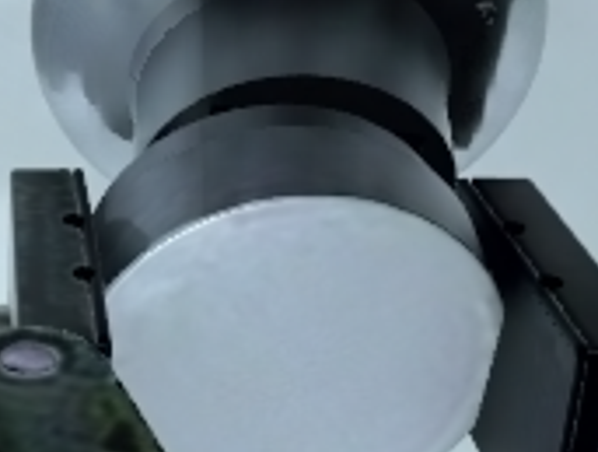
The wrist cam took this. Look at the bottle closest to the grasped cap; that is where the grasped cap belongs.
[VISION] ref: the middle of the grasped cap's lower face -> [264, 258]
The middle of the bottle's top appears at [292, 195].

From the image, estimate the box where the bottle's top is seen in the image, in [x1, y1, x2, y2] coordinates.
[131, 74, 458, 301]
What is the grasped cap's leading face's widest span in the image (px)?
371
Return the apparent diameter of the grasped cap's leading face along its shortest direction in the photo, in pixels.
285
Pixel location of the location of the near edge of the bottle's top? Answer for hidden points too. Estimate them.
[287, 74]
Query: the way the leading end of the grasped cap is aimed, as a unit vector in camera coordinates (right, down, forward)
[0.01, -0.59, 0.81]
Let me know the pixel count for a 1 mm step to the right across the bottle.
10.1
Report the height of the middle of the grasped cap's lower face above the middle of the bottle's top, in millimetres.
6.0
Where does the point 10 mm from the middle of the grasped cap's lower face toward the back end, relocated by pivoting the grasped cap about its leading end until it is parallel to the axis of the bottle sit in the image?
[268, 335]
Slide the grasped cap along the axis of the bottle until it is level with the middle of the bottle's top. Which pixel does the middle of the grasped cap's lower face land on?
[263, 215]
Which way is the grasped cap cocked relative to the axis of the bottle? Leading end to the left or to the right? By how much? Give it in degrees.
6 deg left
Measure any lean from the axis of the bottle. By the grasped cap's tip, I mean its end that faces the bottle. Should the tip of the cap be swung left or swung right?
It should be swung right.
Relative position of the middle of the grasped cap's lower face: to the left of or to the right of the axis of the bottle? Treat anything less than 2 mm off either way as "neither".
Left
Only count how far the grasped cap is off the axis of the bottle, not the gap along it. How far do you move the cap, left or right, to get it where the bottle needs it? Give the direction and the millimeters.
3.0 mm right
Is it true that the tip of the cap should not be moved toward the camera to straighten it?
No
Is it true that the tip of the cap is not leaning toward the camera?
Yes
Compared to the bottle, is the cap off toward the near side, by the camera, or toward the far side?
Toward the far side, 2.7 mm.
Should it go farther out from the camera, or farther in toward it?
Farther in toward the camera, 2.7 mm.
